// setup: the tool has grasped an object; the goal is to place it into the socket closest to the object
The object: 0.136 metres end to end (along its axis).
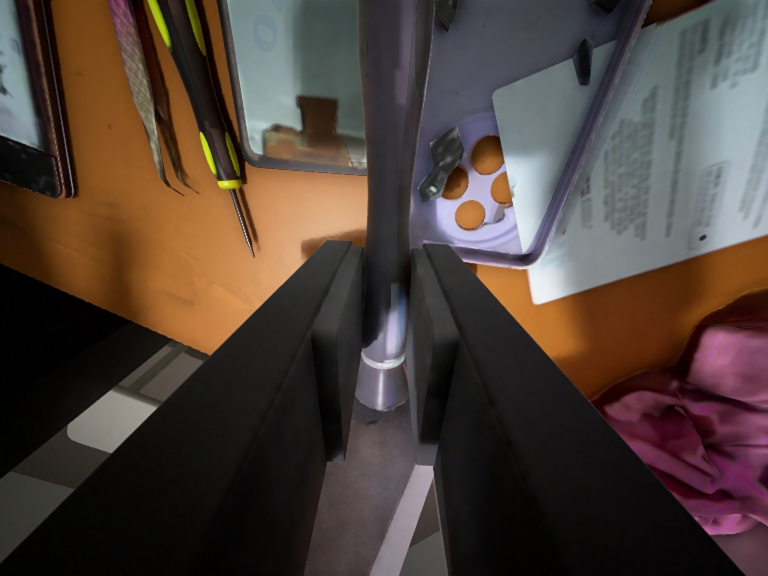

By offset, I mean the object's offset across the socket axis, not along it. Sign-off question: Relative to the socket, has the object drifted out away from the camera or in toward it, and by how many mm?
In toward the camera, 4.3 mm

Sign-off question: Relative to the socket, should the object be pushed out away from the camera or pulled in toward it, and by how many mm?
Out away from the camera, 4.3 mm

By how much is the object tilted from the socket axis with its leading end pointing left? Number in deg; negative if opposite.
+4.7

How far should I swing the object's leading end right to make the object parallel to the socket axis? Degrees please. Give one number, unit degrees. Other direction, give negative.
+4.7
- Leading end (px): [382, 389]
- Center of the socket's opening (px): [368, 398]
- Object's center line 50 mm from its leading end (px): [388, 233]
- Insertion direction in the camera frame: [0.05, 0.89, 0.44]
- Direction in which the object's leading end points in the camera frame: [-0.03, 0.90, 0.44]
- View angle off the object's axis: 41.5°
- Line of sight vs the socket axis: 40.0°
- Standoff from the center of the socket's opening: 8.3 mm
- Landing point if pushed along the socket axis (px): [383, 407]
